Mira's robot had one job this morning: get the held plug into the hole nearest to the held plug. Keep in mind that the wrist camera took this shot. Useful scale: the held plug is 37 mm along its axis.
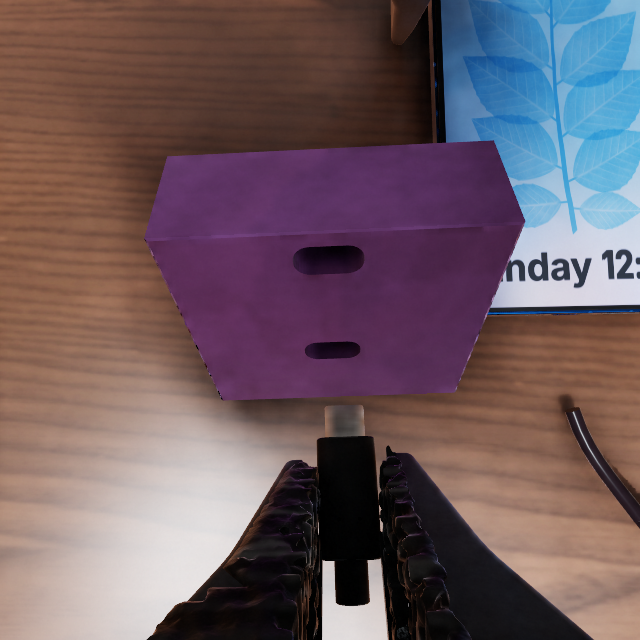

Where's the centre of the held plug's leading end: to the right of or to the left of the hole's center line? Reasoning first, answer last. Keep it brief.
Leading end at (343, 406), hole at (332, 350)
Gap along the axis ≈ 15.2 mm
Pushed straight in, it lands at (340, 345)
Its miss has a component of 8.4 px to the right
Scale that way ≈ 4.28 px/mm
Offset = 8.4 / 4.28 = 2.0 mm
=> Right
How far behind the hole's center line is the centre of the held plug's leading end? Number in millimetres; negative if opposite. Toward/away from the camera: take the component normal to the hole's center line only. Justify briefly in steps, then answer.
Leading end at (343, 406), hole at (332, 350)
Gap along the axis ≈ 15.2 mm
Pushed straight in, it lands at (340, 345)
Its miss has a component of 4.4 px toward the viewer
Scale that way ≈ 2.28 px/mm
Offset = 4.4 / 2.28 = 1.9 mm
=> -1.9
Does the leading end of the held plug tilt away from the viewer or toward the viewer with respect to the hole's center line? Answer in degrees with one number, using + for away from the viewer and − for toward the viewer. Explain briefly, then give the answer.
If it were straight, the held plug would be seen about 65° from end-on
It's seen about 79° from end-on
Its tail end leans 79 - 65 = 14° away from the viewer, so its leading end points toward the viewer
=> -14
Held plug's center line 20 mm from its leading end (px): (348, 507)
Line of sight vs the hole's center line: 58°
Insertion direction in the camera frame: [-0.02, -0.81, 0.58]
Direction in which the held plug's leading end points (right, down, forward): [-0.03, -0.93, 0.36]
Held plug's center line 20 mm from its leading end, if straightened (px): (348, 503)
